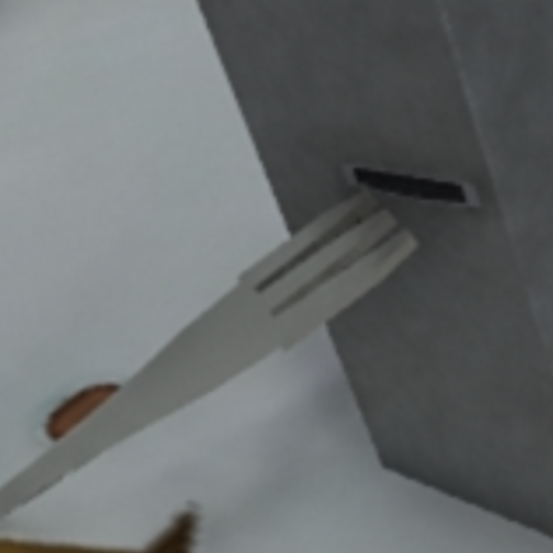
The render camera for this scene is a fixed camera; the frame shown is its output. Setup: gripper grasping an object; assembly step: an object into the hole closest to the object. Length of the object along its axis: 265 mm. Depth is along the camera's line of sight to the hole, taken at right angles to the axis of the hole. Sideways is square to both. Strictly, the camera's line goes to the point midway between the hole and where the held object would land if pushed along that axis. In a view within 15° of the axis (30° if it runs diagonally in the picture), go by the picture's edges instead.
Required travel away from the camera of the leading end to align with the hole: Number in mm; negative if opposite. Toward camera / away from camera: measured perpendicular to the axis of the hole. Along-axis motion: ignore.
1.5
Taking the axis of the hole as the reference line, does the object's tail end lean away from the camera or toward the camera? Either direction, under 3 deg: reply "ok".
away
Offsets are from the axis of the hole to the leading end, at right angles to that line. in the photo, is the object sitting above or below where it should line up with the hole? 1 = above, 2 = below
2
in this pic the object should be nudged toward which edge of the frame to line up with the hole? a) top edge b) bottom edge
a
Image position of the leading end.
(391, 215)
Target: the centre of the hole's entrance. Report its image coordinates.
(408, 186)
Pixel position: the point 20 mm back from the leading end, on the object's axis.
(235, 328)
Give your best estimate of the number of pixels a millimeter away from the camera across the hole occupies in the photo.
5.3
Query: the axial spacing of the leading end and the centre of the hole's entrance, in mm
4.9
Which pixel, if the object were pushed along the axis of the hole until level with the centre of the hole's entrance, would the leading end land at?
(422, 191)
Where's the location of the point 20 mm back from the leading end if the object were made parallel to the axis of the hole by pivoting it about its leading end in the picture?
(255, 325)
